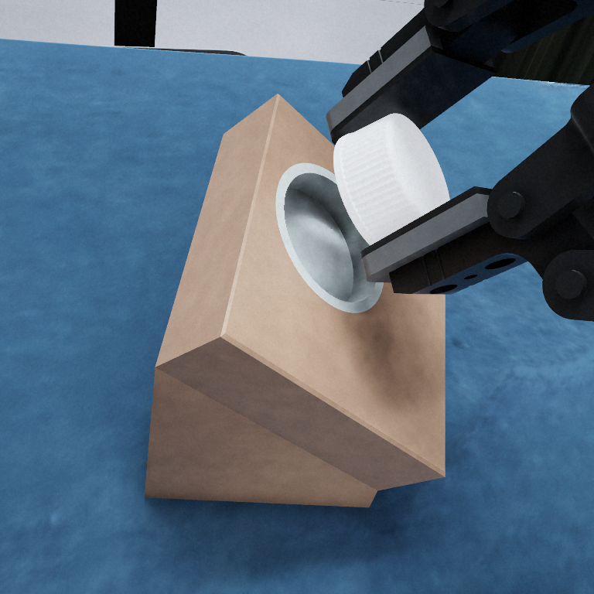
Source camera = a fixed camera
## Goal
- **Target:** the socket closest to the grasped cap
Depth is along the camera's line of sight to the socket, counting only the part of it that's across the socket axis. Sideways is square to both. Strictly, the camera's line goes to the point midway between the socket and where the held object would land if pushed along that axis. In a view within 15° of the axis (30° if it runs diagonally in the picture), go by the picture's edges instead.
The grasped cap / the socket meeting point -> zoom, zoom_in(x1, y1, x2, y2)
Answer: zoom_in(220, 100, 510, 390)
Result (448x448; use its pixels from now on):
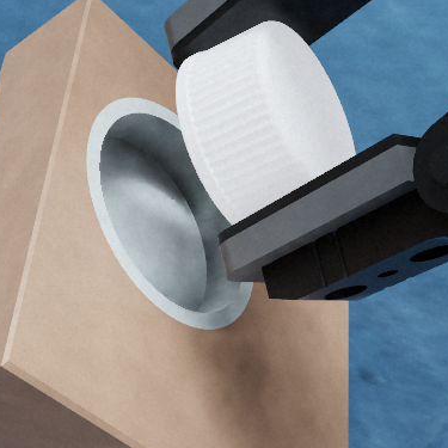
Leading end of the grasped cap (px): (231, 148)
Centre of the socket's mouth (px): (176, 211)
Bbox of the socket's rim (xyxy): [99, 112, 244, 312]
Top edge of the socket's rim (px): (125, 115)
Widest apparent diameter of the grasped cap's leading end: 199 px
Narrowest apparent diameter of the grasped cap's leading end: 77 px
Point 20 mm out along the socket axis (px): (269, 162)
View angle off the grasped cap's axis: 67 degrees
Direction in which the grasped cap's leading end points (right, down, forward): [-0.79, 0.31, 0.52]
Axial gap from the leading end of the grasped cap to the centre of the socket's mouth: 16 mm
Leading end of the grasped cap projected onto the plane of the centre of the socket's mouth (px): (159, 188)
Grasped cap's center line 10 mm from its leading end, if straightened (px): (281, 121)

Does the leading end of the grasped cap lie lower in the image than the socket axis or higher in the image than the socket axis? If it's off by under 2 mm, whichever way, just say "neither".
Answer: Higher

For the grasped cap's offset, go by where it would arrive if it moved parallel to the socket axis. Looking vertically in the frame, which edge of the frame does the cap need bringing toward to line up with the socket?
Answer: The bottom edge

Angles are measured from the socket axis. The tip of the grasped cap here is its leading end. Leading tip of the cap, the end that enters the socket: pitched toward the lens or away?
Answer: Toward the lens

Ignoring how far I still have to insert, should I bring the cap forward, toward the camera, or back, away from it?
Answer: I should bring it back.

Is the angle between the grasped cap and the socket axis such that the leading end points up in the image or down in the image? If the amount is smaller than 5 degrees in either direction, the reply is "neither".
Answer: neither
